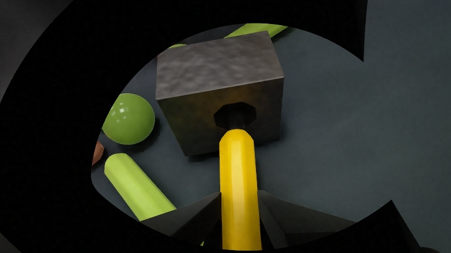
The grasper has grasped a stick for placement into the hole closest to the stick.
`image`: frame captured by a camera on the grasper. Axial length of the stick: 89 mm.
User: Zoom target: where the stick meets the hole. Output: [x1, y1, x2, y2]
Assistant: [90, 3, 340, 253]
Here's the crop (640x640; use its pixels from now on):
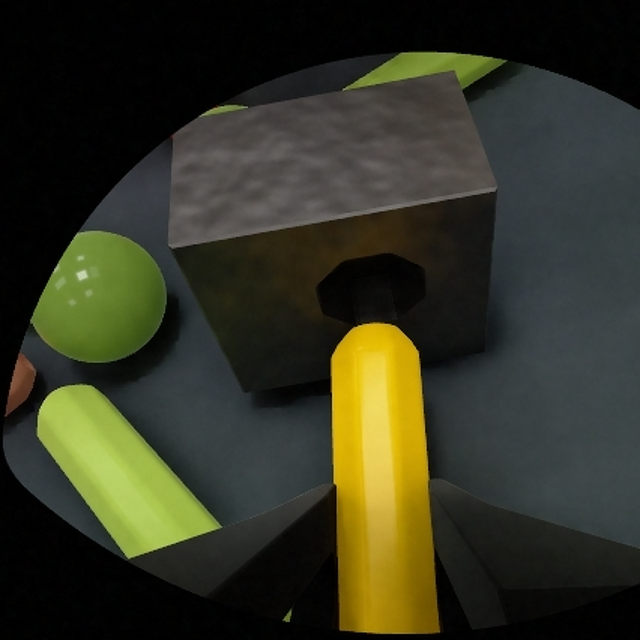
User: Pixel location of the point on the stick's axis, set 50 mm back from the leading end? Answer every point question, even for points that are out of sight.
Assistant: (387, 589)
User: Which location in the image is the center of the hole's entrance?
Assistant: (372, 291)
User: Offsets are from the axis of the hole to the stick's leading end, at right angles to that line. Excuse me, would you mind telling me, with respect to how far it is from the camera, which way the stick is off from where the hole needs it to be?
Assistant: Too far from the camera
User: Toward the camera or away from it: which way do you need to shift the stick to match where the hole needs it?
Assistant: Toward
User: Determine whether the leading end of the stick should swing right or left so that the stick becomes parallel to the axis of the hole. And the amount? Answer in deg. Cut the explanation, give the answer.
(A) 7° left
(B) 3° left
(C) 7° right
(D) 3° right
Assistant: A
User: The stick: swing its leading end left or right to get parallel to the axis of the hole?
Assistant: Left
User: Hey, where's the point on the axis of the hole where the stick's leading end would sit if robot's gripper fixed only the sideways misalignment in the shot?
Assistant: (375, 308)
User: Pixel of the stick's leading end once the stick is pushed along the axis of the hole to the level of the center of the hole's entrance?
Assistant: (371, 316)
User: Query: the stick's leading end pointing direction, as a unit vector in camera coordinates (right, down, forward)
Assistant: [-0.03, -0.91, 0.42]
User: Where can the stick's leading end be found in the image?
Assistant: (374, 332)
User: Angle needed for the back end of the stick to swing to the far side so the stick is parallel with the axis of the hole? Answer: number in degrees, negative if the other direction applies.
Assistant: -11
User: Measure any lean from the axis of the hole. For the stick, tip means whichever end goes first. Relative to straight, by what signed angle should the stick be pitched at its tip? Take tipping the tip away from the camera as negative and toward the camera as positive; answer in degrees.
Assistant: -11°
